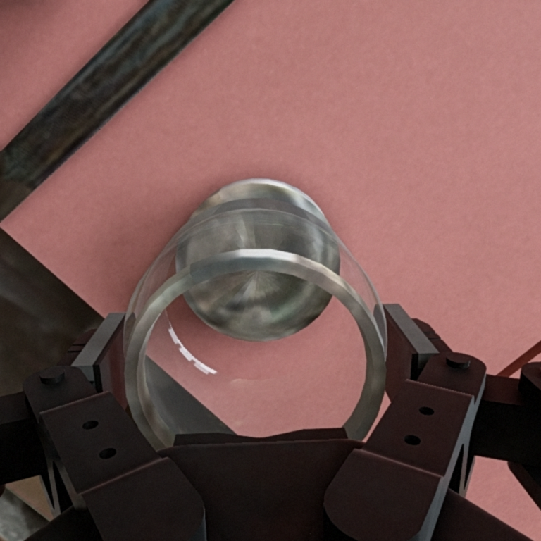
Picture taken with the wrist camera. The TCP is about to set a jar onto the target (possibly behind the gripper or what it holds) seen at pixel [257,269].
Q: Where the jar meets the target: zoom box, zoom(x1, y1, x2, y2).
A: zoom(90, 110, 350, 370)
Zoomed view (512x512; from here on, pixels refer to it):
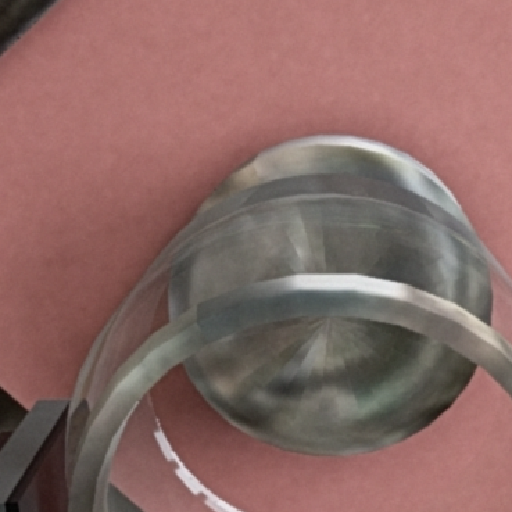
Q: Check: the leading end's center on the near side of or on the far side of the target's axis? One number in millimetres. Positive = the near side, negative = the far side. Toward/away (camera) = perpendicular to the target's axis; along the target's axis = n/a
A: -5
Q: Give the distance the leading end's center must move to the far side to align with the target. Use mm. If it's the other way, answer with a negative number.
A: -5
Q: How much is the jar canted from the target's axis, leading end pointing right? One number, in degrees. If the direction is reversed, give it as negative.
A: -1
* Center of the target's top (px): (328, 314)
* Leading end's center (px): (327, 371)
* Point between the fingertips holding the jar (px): (327, 441)
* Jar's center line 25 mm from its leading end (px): (327, 422)
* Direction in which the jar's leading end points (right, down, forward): [-0.03, -0.28, 0.96]
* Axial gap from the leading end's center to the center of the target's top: 21 mm
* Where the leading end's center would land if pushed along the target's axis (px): (329, 337)
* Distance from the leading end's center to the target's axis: 5 mm
